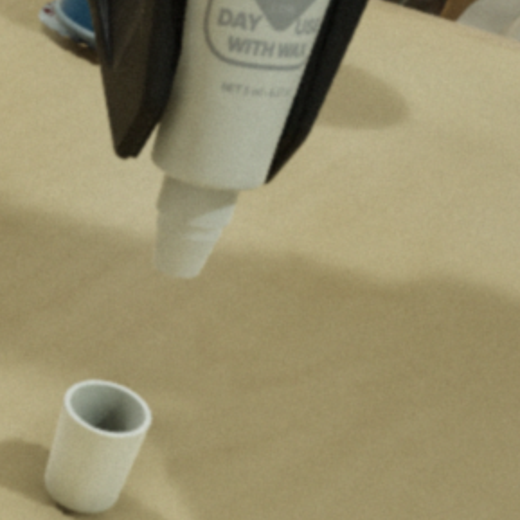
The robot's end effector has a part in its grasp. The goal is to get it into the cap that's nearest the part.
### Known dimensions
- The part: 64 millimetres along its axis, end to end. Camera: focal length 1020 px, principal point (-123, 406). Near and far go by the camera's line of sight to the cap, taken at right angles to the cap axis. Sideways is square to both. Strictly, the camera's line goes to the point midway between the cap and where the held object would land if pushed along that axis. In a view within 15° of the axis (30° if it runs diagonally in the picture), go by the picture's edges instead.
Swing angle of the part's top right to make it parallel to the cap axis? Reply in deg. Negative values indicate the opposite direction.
2
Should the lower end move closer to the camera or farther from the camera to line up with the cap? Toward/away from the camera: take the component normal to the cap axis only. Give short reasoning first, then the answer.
Lower end at (174, 270), cap at (107, 407)
Gap along the axis ≈ 31.0 mm
Pushed straight in, it lands at (119, 428)
Its miss has a component of 16.3 px closer to the camera
Scale that way ≈ 3.57 px/mm
Offset = 16.3 / 3.57 = 4.6 mm
Final answer: Farther
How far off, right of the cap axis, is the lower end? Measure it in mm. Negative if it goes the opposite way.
3.0
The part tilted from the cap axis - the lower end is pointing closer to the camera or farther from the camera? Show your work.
If it were straight, the part would be seen about 62° from end-on
It's seen about 67° from end-on
Its top leans 67 - 62 = 5° farther from the camera, so its lower end points closer to the camera
Final answer: Closer
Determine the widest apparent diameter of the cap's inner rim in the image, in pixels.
77
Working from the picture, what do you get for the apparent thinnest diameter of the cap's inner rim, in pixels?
45
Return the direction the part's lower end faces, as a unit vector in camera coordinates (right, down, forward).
[-0.12, 0.82, 0.55]
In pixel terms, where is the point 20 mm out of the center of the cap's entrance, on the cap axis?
(139, 310)
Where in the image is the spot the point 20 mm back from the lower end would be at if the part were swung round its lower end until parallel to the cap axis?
(218, 144)
